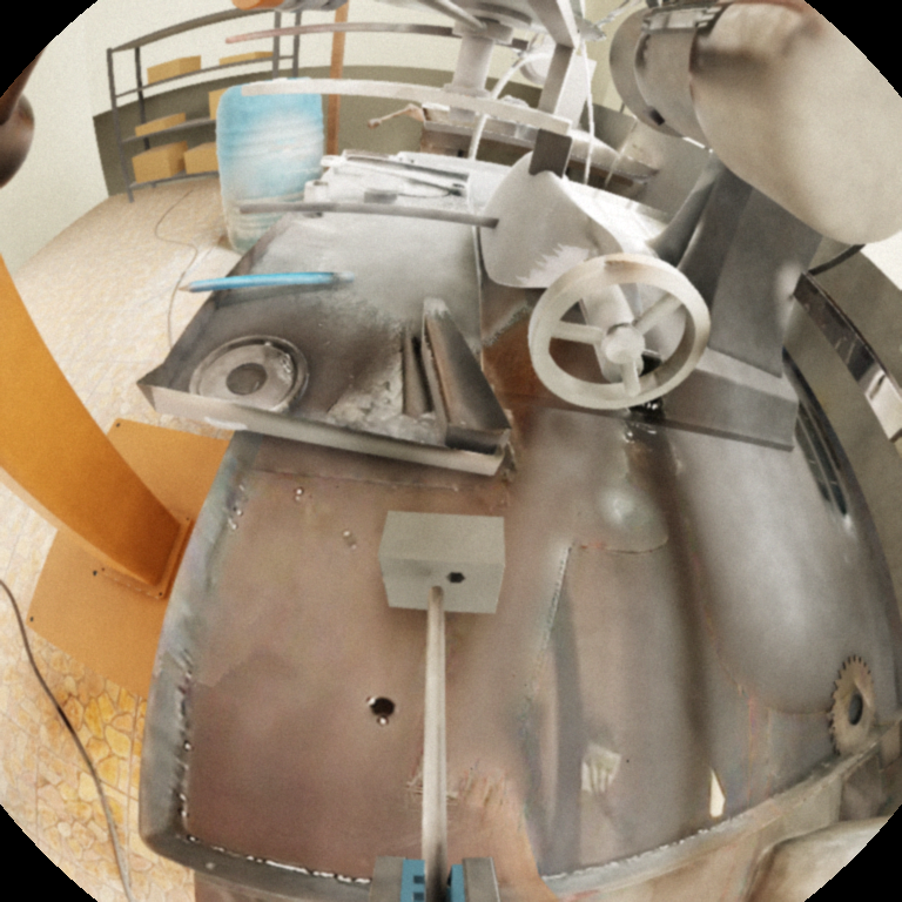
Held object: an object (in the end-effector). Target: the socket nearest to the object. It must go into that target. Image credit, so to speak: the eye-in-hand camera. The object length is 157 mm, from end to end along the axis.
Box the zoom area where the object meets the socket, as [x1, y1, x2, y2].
[390, 540, 510, 660]
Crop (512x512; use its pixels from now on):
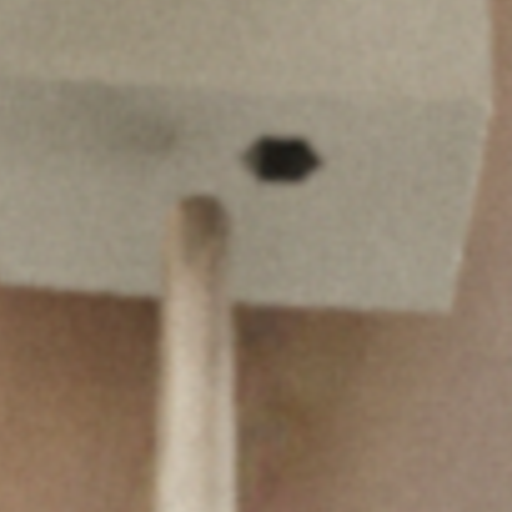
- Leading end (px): (198, 217)
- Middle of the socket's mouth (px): (280, 160)
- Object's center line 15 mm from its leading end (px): (196, 358)
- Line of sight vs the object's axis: 47 deg
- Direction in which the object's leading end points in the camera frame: [-0.02, -0.45, 0.89]
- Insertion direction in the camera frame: [0.07, -0.61, 0.79]
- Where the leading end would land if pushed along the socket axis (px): (206, 133)
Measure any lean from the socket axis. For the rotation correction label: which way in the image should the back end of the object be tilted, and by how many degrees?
Left, 4°
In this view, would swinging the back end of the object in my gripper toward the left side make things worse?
No
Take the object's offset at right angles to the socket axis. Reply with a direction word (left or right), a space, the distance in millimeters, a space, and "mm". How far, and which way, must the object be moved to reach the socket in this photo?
right 7 mm
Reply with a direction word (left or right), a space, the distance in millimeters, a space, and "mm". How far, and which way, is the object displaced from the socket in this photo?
left 7 mm
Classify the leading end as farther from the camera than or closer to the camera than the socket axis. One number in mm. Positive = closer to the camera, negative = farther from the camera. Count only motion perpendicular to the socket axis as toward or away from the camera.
3
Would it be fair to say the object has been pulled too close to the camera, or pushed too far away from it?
pulled
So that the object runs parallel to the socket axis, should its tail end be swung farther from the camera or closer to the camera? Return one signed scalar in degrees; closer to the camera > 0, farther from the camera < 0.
-11
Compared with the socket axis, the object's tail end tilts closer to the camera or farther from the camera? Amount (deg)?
11 deg closer
